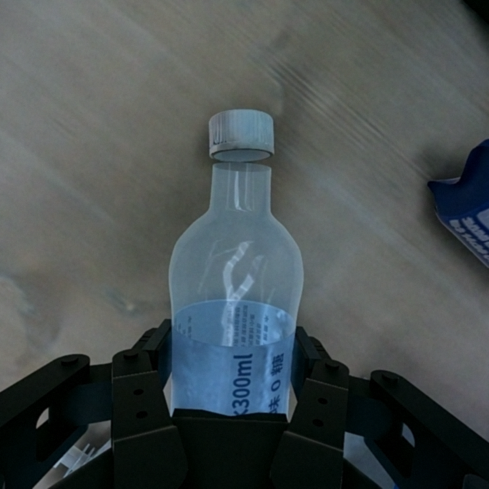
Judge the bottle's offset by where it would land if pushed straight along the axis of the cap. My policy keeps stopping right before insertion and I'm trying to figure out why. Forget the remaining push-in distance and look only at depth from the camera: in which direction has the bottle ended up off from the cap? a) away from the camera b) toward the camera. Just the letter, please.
b
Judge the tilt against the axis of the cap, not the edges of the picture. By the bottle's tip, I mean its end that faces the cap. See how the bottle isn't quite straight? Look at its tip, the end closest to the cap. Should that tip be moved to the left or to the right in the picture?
Left
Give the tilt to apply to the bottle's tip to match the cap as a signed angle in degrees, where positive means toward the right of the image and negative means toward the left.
-5°
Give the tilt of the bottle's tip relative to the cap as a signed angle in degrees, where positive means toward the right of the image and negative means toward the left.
+5°
